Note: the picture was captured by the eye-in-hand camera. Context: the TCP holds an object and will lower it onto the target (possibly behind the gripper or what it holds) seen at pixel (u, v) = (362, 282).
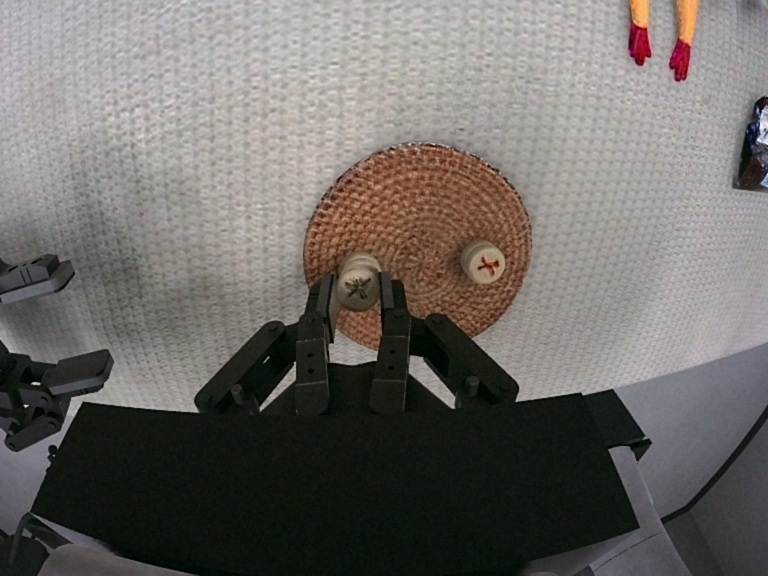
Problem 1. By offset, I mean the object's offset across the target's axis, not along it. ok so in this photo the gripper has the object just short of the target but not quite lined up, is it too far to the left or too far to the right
too far to the left

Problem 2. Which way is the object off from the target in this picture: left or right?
left

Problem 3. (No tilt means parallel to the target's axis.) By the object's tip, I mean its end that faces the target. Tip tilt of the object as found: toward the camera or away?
As found, the tip is tilted 13° away from the camera.

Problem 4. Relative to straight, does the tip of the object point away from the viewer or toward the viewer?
away

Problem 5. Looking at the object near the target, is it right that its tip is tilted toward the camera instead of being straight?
No
